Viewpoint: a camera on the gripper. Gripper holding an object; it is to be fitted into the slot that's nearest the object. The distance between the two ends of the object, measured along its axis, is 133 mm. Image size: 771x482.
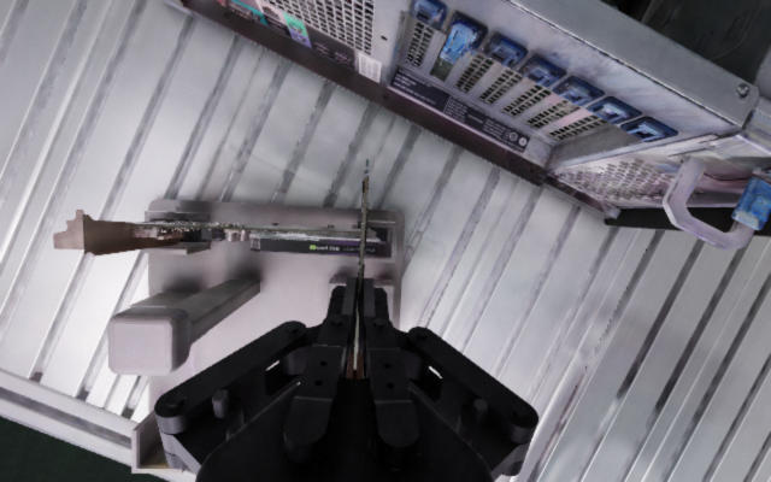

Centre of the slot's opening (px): (354, 373)
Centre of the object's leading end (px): (355, 348)
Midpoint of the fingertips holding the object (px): (359, 298)
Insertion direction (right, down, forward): [-0.07, 0.93, 0.36]
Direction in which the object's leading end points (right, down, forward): [-0.09, 0.77, 0.63]
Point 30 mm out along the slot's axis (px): (356, 337)
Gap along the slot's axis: 22.7 mm
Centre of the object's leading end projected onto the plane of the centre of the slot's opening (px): (354, 375)
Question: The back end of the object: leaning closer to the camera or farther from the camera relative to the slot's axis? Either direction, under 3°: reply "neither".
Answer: Closer
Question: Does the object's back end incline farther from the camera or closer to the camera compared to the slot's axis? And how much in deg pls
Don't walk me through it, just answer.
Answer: Closer, 18°
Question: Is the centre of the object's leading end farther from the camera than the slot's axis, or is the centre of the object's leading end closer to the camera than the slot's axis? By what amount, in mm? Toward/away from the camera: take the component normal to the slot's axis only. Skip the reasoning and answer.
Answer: Closer, 2.3 mm
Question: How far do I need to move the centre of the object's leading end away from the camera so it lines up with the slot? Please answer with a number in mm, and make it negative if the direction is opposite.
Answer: 2.3
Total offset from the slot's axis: 2.3 mm
